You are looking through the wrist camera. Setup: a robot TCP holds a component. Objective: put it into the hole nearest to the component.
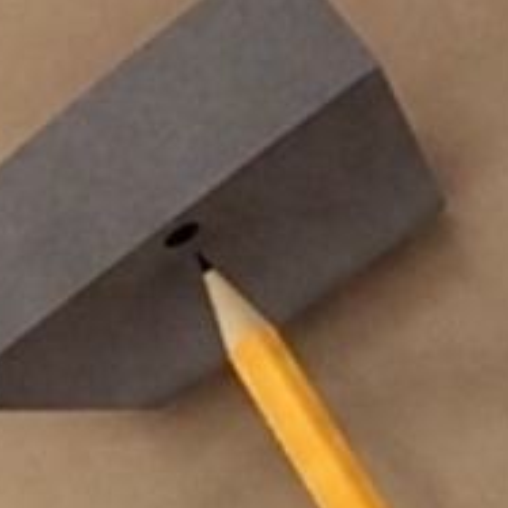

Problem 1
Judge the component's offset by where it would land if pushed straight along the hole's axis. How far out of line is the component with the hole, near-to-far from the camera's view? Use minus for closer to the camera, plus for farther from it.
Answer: +3.4 mm
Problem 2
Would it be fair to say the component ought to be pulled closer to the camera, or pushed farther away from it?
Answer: pulled
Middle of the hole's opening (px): [182, 234]
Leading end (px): [196, 251]
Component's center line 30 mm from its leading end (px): [303, 426]
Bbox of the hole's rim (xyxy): [164, 222, 200, 247]
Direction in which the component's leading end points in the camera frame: [-0.51, -0.80, 0.32]
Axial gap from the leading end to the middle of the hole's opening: 1.9 mm
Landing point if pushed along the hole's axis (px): [190, 240]
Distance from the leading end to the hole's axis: 3.5 mm
